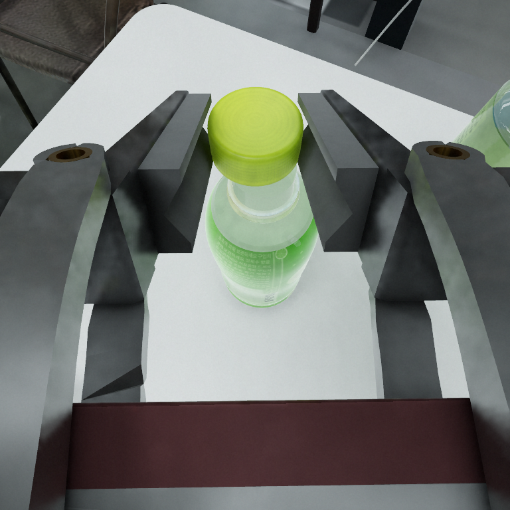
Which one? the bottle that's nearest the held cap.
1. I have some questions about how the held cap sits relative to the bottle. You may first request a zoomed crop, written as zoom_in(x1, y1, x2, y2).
zoom_in(180, 80, 330, 230)
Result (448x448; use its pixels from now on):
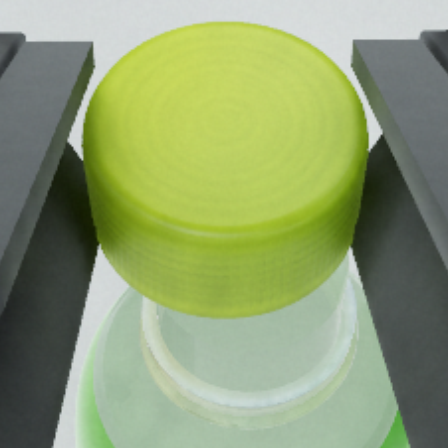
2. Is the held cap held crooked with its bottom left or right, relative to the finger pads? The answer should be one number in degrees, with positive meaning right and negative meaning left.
0
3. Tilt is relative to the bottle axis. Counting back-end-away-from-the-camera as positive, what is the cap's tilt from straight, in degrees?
3 degrees
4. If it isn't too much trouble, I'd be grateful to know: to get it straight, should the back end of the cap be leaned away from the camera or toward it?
Toward
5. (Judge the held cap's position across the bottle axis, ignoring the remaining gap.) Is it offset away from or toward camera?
Toward
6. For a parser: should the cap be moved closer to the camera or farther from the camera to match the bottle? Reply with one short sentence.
It should be moved farther from the camera.
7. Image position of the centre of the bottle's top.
(250, 263)
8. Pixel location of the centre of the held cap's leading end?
(225, 205)
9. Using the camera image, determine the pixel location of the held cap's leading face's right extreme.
(358, 206)
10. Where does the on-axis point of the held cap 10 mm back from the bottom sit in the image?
(225, 141)
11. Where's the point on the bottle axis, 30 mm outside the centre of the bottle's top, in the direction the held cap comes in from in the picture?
(254, 92)
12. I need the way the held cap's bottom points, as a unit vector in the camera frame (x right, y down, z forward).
[0.00, 0.36, 0.93]
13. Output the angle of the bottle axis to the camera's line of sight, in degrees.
33°
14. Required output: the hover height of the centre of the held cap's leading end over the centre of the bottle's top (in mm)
14.2 mm
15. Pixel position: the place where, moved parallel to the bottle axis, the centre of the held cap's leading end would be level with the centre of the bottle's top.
(226, 274)
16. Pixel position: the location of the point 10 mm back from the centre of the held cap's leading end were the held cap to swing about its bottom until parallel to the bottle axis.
(224, 146)
